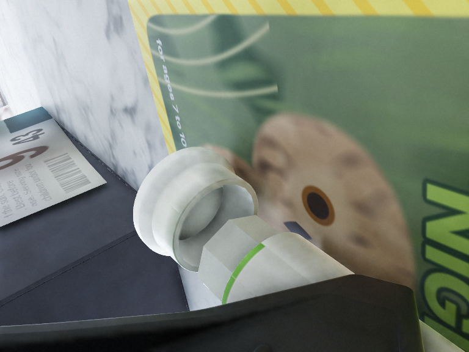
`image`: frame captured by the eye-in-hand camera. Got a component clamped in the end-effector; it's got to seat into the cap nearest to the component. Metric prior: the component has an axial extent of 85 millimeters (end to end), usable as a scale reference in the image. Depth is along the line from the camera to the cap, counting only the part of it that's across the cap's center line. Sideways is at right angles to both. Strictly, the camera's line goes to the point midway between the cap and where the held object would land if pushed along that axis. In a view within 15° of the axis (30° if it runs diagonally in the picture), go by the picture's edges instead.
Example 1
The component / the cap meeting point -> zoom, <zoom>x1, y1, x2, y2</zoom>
<zoom>150, 140, 330, 320</zoom>
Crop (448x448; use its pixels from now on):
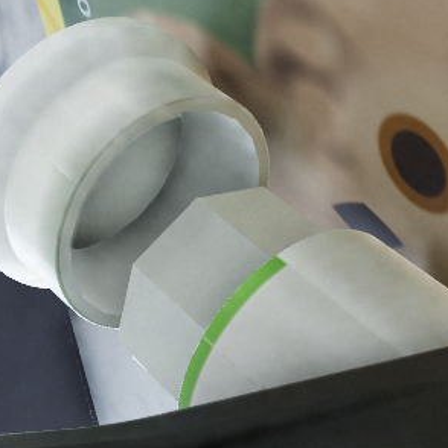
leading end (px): (208, 281)
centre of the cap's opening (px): (169, 216)
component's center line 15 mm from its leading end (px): (299, 360)
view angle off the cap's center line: 49°
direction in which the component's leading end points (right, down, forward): [-0.60, -0.41, 0.69]
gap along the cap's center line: 6.0 mm
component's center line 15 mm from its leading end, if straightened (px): (301, 358)
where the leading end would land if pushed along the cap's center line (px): (175, 254)
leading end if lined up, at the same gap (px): (203, 242)

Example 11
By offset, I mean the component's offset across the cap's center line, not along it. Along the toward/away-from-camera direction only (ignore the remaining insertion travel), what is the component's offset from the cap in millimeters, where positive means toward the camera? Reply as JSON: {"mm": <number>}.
{"mm": -4.9}

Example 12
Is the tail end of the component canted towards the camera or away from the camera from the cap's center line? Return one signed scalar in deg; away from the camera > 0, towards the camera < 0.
0
